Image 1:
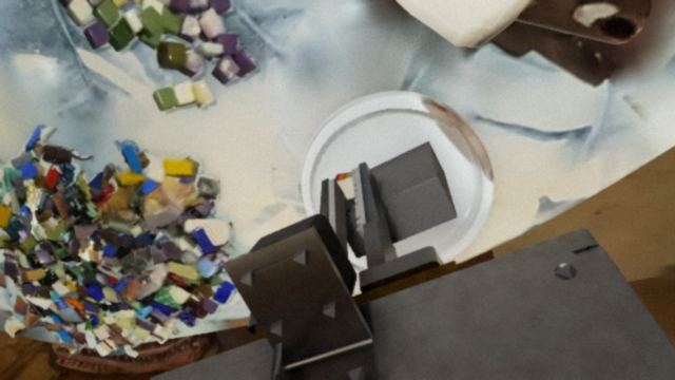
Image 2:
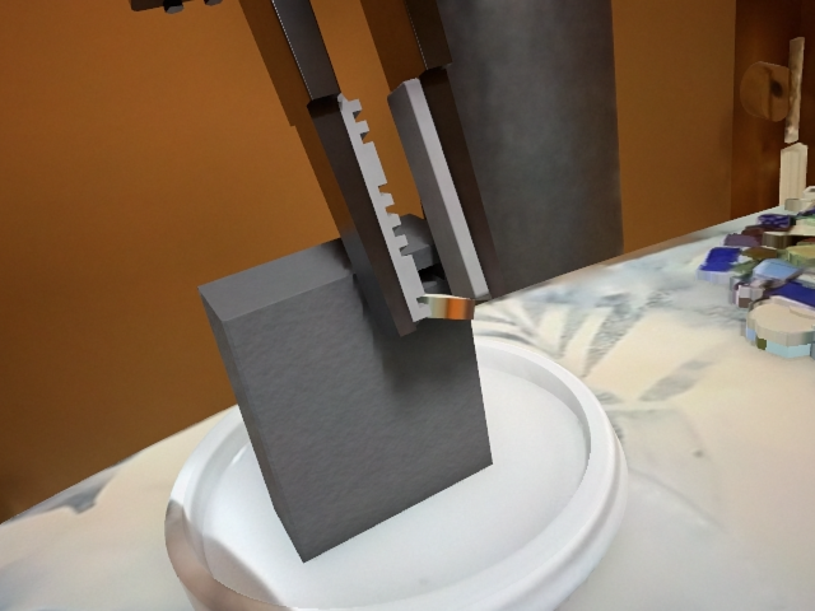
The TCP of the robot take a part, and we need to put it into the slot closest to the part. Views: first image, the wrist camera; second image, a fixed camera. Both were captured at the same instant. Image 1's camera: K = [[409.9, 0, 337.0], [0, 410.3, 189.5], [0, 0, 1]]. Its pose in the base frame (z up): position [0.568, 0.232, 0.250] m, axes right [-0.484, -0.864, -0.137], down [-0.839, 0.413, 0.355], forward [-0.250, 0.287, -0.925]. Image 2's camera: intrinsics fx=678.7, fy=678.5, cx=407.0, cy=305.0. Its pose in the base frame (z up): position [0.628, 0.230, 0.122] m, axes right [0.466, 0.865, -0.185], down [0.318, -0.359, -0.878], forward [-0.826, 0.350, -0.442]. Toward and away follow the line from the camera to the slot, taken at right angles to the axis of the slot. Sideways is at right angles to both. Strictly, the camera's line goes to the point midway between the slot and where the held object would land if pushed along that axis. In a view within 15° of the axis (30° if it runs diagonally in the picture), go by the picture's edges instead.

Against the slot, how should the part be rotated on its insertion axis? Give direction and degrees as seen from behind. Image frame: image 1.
Anticlockwise 23°

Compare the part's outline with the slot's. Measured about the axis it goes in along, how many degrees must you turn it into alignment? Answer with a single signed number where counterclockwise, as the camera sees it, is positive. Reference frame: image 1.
+23 degrees

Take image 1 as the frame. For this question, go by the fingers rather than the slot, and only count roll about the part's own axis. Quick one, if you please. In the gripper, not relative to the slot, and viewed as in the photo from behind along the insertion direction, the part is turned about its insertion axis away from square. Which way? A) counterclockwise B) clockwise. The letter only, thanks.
B

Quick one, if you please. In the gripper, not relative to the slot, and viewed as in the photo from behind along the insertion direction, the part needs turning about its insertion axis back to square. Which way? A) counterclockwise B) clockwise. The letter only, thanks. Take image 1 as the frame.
A

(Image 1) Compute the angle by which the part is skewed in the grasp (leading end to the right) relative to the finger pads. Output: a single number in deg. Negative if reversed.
-3

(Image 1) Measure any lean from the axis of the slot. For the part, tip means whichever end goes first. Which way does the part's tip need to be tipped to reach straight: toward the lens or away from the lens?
Toward the lens, by 17°.

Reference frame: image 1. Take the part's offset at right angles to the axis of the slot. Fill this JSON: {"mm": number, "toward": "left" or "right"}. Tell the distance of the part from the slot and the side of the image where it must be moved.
{"mm": 3, "toward": "left"}

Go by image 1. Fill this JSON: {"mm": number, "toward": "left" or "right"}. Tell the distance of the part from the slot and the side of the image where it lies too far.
{"mm": 3, "toward": "right"}
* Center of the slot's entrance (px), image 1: (357, 207)
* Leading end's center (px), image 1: (357, 196)
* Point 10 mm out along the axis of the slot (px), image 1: (347, 190)
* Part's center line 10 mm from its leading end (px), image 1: (349, 181)
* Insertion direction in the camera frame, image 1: [0.48, 0.84, 0.25]
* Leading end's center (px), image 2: (421, 302)
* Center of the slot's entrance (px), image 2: (419, 280)
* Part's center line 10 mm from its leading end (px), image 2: (439, 306)
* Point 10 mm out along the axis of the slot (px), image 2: (442, 294)
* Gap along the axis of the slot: 4 mm
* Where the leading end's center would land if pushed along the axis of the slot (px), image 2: (412, 296)
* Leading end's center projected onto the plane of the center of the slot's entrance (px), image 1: (361, 202)

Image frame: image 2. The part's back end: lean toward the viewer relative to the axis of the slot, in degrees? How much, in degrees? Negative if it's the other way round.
15

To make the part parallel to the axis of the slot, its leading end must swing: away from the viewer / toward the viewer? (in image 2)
Toward

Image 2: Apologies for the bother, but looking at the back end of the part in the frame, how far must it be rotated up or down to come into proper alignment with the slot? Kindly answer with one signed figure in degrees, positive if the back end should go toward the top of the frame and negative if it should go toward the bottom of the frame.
-8°

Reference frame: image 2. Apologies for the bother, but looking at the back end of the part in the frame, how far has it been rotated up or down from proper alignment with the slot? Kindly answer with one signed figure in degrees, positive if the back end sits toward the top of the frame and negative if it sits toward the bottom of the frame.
+8°
